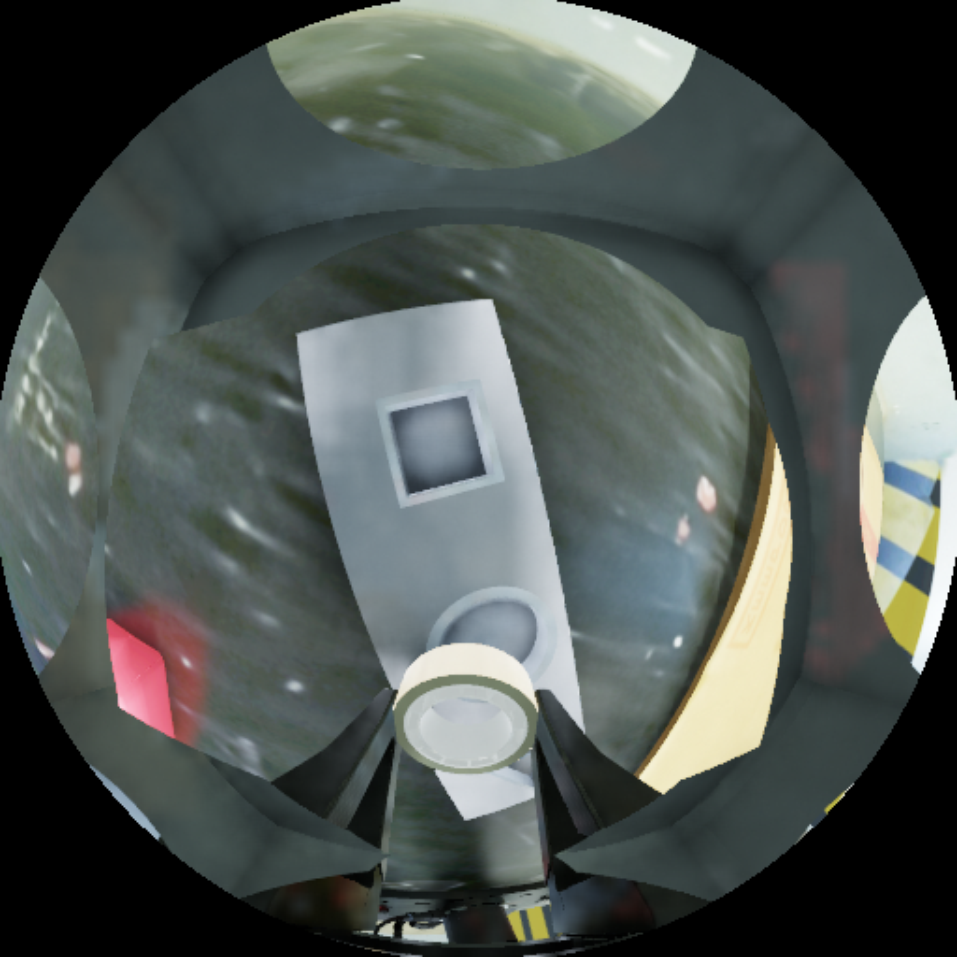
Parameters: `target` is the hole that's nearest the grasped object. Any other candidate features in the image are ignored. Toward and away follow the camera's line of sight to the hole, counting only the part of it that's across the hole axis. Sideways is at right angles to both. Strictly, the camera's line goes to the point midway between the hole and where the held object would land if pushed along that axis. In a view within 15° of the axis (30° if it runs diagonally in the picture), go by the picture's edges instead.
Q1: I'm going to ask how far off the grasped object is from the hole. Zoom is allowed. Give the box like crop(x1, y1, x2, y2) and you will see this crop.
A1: crop(300, 530, 600, 830)
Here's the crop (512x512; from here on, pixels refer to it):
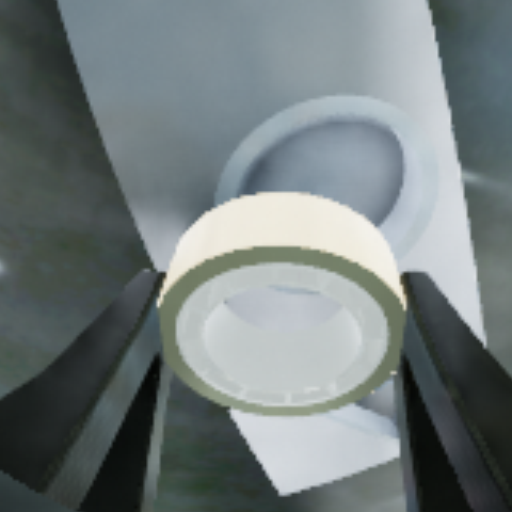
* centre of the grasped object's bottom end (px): (283, 284)
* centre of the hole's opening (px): (333, 204)
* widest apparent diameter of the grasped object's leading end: 223 px
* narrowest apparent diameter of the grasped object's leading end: 167 px
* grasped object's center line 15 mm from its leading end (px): (282, 334)
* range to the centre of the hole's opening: 12.9 cm
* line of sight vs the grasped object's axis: 37°
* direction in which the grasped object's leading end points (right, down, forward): [-0.01, 0.01, 1.00]
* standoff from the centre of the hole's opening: 19 mm
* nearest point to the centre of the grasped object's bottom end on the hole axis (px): (361, 247)
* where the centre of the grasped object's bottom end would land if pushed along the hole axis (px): (265, 235)
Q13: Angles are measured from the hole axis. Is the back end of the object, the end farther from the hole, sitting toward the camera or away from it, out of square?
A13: Toward the camera
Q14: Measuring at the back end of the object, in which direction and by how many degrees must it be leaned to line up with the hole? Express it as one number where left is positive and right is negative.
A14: -12°
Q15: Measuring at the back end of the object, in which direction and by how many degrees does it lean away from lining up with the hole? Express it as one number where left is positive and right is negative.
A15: +12°
